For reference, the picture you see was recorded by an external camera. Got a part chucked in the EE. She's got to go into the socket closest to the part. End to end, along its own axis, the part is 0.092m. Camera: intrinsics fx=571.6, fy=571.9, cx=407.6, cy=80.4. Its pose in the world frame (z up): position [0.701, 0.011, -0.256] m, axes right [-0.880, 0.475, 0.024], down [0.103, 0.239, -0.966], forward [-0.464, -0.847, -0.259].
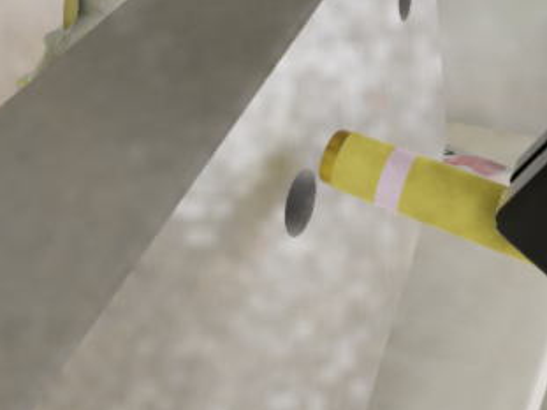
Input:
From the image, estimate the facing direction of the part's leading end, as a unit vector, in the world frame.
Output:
[0.68, -0.70, 0.22]

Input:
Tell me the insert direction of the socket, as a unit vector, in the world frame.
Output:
[0.71, -0.70, 0.00]

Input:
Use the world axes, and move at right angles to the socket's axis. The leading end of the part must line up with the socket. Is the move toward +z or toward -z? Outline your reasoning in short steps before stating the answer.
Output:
Move toward the bottom of the picture ≈ 6.9 mm, along [0.32, 0.32, -0.89]
Move away from the viewer ≈ 3.4 mm, along [-0.63, -0.63, -0.45]
z: 6.9 × -0.89 + 3.4 × -0.45 = -7.7 mm
Answer: -z

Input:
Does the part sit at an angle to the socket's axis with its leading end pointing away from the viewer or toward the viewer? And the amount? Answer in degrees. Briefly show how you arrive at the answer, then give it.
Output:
Leading end at [330, 154]
10 mm back along its center line: [400, 180]
If it were straight, that would be at [402, 164]
The difference has a component of 1.7 px away from the viewer
At about 2.03 px/mm, that's 1.7 / 2.03 = 0.8 mm
Its tail end leans asin(0.8 / 10) = 5° that way, so its leading end points toward the viewer
Answer: toward, 5 deg
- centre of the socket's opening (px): [301, 202]
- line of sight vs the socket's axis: 66 deg
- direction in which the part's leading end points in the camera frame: [-0.93, -0.31, 0.22]

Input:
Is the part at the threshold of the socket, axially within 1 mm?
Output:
no
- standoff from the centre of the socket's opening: 4.4 mm
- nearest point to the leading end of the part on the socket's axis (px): [330, 207]
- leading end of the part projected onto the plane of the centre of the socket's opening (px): [300, 150]
